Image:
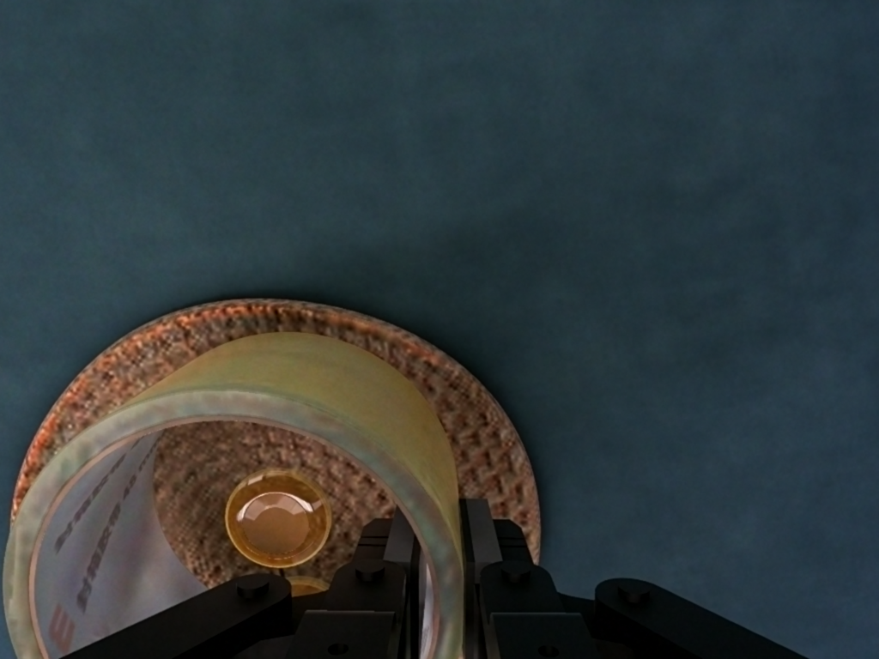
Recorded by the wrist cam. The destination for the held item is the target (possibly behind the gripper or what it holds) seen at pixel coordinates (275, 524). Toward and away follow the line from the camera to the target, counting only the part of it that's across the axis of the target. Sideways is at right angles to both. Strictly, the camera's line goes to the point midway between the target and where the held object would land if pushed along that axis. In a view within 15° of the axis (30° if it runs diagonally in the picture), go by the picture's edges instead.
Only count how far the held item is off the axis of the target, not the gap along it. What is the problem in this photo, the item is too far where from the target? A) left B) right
B
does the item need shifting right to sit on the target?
no
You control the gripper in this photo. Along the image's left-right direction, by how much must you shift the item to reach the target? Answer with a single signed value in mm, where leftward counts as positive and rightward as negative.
+0.8 mm
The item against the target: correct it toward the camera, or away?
away
